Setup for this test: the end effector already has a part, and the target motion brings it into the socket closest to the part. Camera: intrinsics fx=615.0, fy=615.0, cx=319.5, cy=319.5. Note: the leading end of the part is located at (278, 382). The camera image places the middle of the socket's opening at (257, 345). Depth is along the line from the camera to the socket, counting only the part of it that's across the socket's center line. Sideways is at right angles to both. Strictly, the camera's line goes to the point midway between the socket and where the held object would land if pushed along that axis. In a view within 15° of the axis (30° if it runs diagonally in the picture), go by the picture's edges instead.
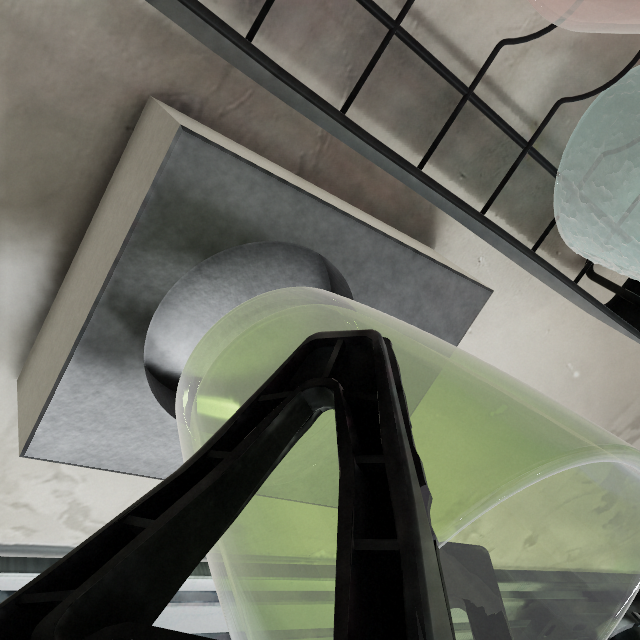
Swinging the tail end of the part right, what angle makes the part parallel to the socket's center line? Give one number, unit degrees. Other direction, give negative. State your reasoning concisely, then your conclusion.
Leading end at (278, 382)
50 mm back along its center line: (372, 495)
If it were straight, that would be at (356, 503)
The difference has a component of 17.7 px right
At about 4.49 px/mm, that's 17.7 / 4.49 = 3.9 mm
Its tail end leans asin(3.9 / 50) = 4° that way, so its leading end points left
Answer: -4
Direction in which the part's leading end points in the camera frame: [-0.48, -0.43, 0.77]
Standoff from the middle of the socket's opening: 21.3 mm
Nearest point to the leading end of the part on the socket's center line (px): (281, 381)
